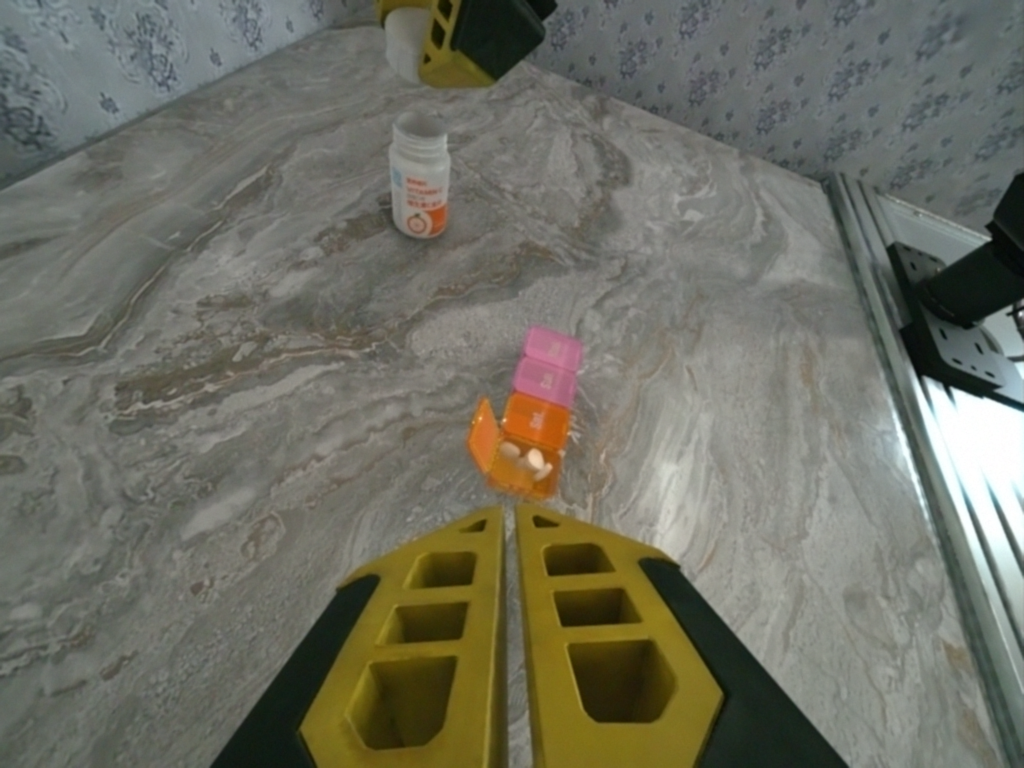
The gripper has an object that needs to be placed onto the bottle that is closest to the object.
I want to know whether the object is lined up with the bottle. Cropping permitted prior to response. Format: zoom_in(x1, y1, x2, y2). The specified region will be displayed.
zoom_in(320, 0, 520, 200)
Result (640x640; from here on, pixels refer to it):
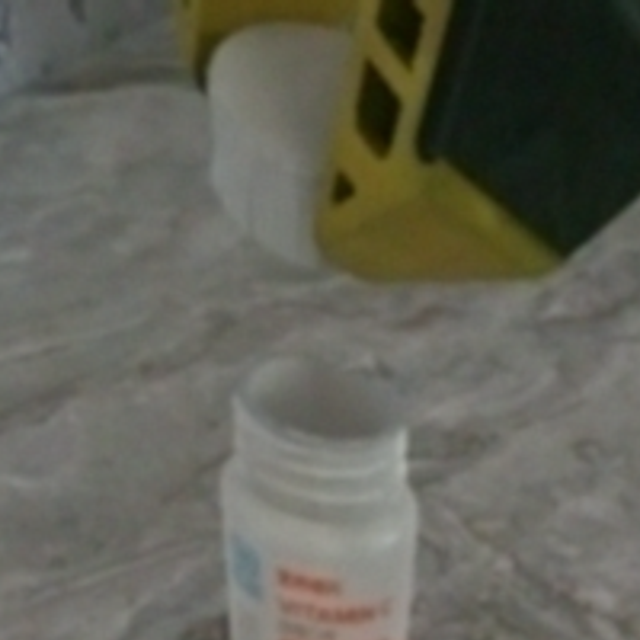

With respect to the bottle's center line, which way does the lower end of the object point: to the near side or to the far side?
far side

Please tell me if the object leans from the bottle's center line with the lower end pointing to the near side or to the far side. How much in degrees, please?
far side, 11 deg
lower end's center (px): (326, 195)
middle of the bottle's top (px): (321, 397)
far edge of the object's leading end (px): (327, 122)
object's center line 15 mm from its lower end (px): (329, 101)
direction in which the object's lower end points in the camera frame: [-0.26, 0.31, 0.91]
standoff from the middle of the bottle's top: 35 mm
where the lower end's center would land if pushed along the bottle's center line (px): (324, 396)
